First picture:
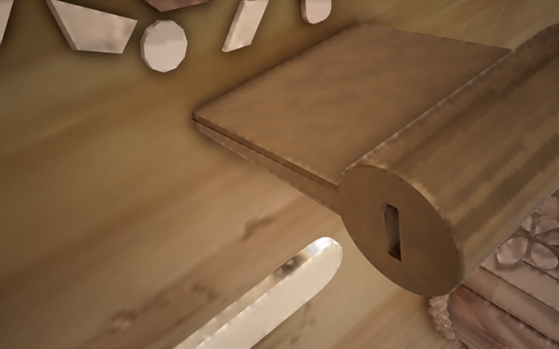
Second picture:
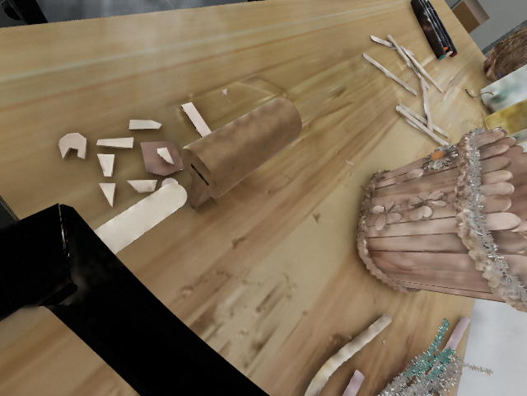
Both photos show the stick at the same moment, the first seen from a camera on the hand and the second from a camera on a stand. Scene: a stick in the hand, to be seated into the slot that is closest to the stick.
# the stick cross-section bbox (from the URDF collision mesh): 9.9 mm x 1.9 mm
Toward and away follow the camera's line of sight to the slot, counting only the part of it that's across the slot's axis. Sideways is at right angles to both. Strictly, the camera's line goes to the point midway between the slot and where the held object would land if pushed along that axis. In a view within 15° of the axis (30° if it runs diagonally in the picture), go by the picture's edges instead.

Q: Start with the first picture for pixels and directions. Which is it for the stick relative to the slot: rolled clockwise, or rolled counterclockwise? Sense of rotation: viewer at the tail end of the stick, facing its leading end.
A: clockwise
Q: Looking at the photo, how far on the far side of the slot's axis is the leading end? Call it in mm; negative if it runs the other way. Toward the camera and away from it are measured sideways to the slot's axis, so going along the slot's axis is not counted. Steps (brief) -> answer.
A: The first picture: leading end at x=338, y=249, slot at x=392, y=232
The second picture: leading end at x=184, y=188, slot at x=199, y=174
Let g be the gap along the axis, d the offset away from the first picture's camera, and s the offset downward in the first picture
s ≈ -3.0 mm
In the first picture it looks 7.5 mm out along the axis: 0.84 g + 0.53 d + 0.01 s = 7.5
In the second picture it looks 1.3 mm across the axis (down is positive): 0.93 d + 0.37 s = 1.3
Solving: g = 7.3 mm, d = 2.6 mm
Answer: 2.6
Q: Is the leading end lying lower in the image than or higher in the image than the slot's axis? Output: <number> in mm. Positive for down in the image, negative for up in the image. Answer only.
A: -3.0
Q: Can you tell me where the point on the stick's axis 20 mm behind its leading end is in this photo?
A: x=230, y=335
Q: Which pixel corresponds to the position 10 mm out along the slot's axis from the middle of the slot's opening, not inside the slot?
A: x=345, y=271
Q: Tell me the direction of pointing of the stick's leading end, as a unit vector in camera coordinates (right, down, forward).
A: [0.75, -0.50, 0.43]
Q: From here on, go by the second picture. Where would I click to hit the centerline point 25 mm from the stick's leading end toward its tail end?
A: x=120, y=231
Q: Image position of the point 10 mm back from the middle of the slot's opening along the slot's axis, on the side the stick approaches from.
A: x=177, y=188
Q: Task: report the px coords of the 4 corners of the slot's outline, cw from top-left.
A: x=191, y=162, x=209, y=184, x=208, y=186, x=190, y=165
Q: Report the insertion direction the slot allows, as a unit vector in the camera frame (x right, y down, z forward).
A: [0.66, -0.58, 0.47]
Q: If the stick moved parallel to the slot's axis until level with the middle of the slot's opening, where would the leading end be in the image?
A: x=199, y=178
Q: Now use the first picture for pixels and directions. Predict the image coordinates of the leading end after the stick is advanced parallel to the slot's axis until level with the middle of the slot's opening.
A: x=372, y=222
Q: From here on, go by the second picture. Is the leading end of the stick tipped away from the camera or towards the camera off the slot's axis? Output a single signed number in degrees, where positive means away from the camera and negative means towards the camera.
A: -1
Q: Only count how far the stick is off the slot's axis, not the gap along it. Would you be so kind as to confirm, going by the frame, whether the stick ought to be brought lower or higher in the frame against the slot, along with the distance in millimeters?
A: Higher, 1.2 mm
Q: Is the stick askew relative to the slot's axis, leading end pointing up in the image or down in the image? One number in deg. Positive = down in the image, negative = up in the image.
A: -1
